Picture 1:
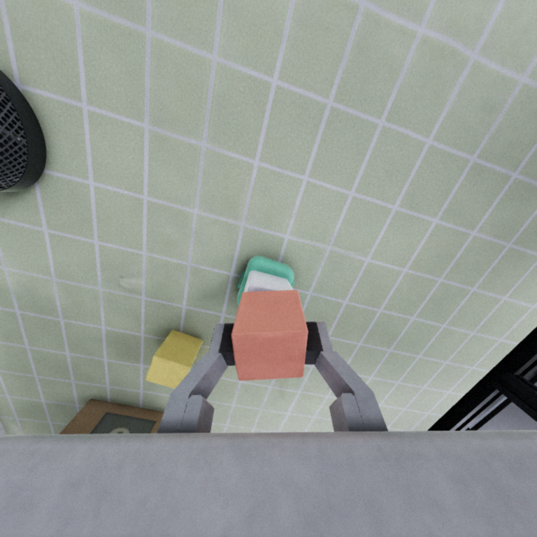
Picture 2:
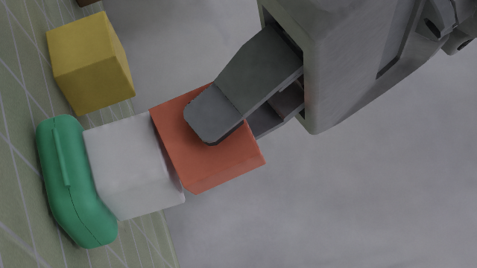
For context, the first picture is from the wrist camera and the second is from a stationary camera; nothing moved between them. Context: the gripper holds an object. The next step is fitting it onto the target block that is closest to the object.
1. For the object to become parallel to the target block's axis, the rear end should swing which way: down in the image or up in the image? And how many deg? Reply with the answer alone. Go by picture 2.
down, 5.2°
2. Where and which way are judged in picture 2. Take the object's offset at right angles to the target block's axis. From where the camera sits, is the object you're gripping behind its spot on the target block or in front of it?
In front
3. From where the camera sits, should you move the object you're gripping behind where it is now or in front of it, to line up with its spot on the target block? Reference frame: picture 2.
Behind
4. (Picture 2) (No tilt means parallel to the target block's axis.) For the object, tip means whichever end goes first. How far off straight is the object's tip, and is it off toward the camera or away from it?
1.8°, toward the camera
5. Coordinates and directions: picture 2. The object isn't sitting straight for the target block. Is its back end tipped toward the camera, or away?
Away
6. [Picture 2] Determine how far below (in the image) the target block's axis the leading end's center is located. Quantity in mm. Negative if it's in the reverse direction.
-0.3
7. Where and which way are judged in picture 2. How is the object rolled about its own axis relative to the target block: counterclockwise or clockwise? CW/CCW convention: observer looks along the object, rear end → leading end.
counterclockwise
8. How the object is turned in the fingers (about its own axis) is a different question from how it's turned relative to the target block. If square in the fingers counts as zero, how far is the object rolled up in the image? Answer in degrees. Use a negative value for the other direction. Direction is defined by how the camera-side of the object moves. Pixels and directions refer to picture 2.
-0.3
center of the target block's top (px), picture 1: [267, 310]
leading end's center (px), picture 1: [270, 312]
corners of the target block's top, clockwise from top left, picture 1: [249, 283], [299, 296], [283, 334], [237, 324]
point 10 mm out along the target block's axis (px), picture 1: [268, 320]
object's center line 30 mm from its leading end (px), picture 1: [272, 352]
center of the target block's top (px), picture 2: [168, 156]
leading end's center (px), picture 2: [171, 154]
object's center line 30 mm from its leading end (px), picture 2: [237, 123]
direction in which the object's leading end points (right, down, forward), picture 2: [-0.90, 0.43, 0.00]
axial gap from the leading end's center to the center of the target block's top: 1.9 mm
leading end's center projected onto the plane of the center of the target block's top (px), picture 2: [167, 155]
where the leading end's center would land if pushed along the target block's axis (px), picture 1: [270, 310]
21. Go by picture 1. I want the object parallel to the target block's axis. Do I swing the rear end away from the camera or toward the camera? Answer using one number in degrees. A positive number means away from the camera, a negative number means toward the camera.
-5.4
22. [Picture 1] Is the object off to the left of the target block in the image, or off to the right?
It's off to the right.
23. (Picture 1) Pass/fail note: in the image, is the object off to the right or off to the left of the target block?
Off to the right
